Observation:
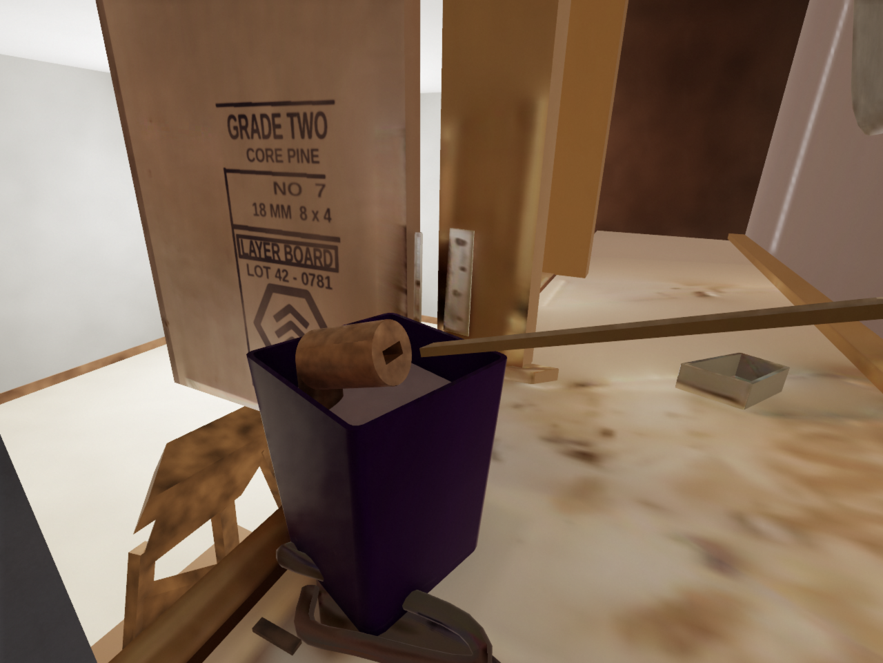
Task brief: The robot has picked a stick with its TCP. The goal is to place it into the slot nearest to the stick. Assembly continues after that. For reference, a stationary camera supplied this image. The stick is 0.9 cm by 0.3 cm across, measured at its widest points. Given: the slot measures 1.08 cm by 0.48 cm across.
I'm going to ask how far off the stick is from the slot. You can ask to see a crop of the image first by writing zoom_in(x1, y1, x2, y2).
zoom_in(380, 270, 540, 430)
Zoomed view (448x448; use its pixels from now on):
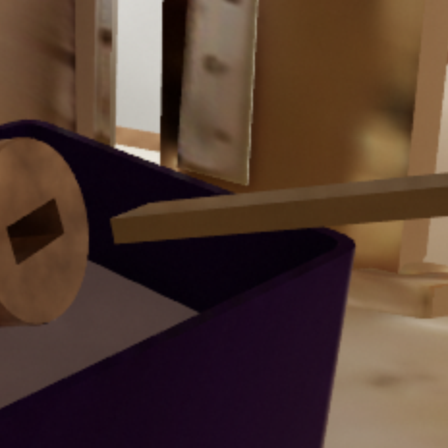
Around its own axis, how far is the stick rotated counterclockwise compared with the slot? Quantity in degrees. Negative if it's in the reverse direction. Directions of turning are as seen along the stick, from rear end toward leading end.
-8
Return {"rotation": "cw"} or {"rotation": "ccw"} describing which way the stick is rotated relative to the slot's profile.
{"rotation": "cw"}
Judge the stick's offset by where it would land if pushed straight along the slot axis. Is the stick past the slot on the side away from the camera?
Yes
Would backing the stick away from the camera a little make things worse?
Yes
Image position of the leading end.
(132, 222)
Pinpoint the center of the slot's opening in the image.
(36, 230)
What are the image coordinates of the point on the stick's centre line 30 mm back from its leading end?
(369, 200)
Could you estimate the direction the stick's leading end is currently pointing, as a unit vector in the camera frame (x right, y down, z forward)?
[-0.85, 0.10, 0.51]
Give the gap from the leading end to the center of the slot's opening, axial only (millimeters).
12.0 mm
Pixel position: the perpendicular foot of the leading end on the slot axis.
(119, 223)
